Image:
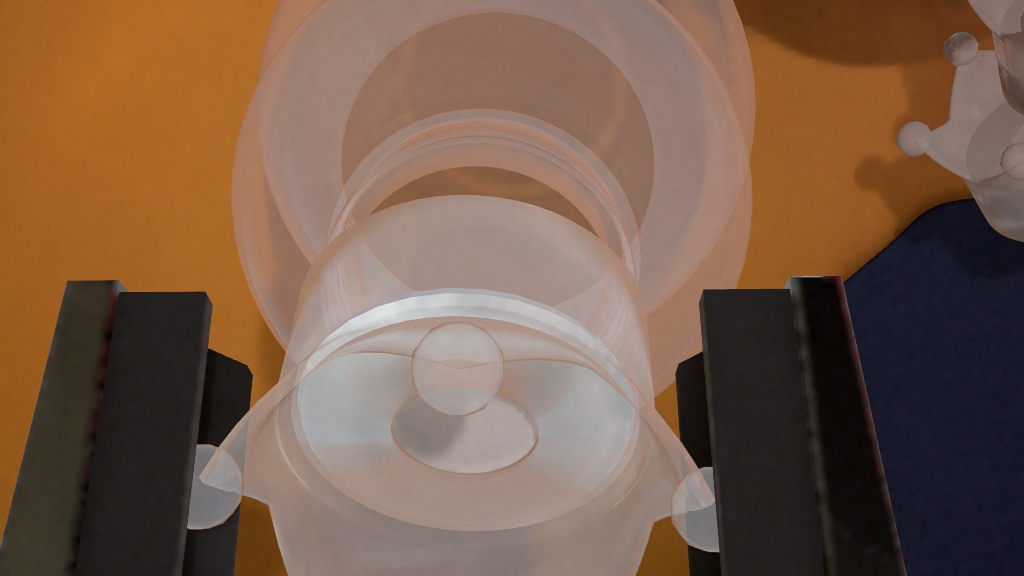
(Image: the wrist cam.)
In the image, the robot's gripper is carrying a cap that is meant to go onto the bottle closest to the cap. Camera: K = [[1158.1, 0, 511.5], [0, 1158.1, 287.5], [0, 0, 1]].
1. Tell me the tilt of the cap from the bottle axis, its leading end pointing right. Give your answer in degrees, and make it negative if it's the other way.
-3

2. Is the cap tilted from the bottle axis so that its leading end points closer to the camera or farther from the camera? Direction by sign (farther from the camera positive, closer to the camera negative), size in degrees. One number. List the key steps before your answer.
If it were straight, the cap would be seen about 23° from end-on
It's seen about 45° from end-on
Its rear end leans 45 - 23 = 22° farther from the camera, so its leading end points closer to the camera
So: -22

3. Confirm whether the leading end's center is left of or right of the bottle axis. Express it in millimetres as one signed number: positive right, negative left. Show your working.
Leading end at (472, 331), bottle at (474, 301)
Gap along the axis ≈ 9.1 mm
Pushed straight on, it lands at (477, 302)
Its miss has a component of 2.5 px right
Scale that way ≈ 8.46 px/mm
Offset = 2.5 / 8.46 = 0.3 mm
So: 0.3

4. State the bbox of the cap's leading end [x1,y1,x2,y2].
[298, 193, 646, 444]

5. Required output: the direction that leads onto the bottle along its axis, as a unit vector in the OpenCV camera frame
[0.03, -0.35, 0.94]

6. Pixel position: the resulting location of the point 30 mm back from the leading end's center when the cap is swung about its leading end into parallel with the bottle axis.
(451, 464)

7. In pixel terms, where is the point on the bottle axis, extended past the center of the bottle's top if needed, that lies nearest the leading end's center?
(469, 330)
